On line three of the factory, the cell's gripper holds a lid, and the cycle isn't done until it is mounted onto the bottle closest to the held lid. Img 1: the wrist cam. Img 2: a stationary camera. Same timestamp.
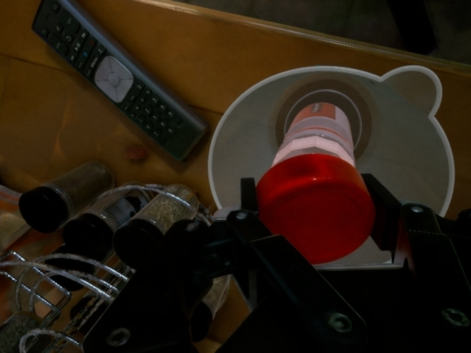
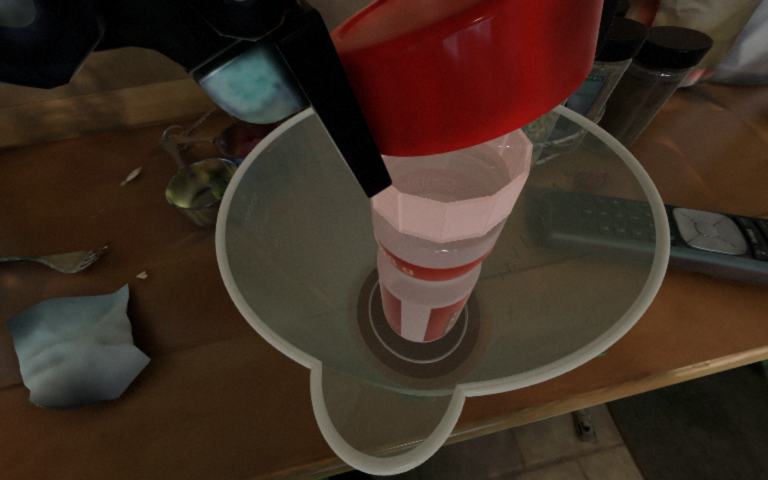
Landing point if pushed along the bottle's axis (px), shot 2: (446, 143)
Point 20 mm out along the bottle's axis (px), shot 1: (308, 203)
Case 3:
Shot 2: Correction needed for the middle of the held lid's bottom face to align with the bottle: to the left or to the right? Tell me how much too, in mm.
0 mm
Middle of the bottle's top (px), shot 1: (310, 187)
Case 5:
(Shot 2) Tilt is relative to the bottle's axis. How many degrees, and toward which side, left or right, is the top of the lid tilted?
18 degrees, left
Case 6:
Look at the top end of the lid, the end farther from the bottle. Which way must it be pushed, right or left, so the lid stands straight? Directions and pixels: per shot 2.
Right
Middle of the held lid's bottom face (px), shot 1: (308, 199)
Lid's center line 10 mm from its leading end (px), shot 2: (446, 41)
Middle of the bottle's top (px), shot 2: (445, 143)
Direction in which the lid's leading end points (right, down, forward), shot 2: [0.36, 0.62, 0.70]
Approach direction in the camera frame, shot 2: [0.07, 0.57, 0.82]
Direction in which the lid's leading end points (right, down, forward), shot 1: [0.03, -0.58, 0.81]
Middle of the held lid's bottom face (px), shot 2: (454, 88)
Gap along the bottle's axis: 16 mm
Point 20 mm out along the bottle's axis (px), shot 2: (455, 69)
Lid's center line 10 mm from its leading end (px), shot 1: (311, 213)
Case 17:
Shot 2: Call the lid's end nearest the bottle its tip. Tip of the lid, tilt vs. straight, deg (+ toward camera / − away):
3°
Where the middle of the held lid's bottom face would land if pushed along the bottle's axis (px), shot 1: (309, 186)
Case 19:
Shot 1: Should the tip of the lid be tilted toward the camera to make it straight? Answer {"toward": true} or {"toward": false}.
{"toward": false}
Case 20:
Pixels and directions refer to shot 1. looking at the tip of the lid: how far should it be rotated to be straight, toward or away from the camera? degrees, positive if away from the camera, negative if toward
+13°
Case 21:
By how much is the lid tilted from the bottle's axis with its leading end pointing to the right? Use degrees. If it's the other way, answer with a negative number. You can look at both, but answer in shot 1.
-13
